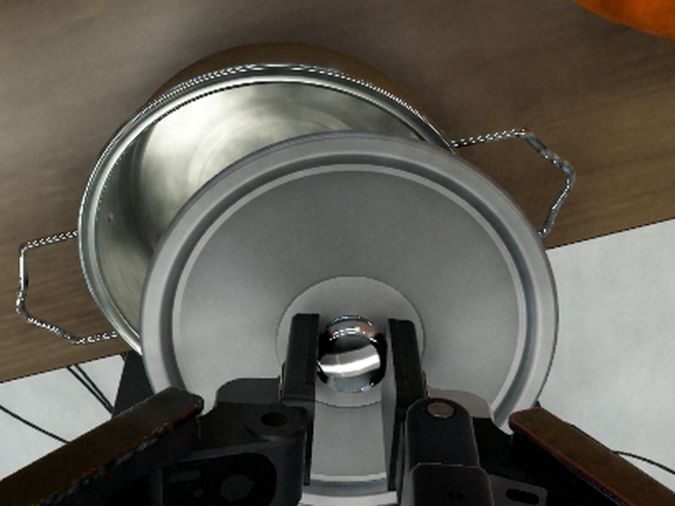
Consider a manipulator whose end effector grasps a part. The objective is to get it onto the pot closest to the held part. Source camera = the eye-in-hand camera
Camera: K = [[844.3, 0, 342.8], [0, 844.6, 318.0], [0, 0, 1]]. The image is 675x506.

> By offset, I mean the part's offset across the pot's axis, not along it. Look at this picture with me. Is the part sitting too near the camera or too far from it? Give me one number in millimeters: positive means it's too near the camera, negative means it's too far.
-7.9 mm
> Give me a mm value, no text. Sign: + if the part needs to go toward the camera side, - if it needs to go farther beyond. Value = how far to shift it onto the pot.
7.9
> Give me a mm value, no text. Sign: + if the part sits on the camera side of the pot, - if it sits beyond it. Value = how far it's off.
-7.9
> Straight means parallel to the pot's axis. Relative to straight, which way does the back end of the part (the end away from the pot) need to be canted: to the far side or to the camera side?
Far side
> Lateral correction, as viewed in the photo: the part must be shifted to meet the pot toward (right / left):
Left
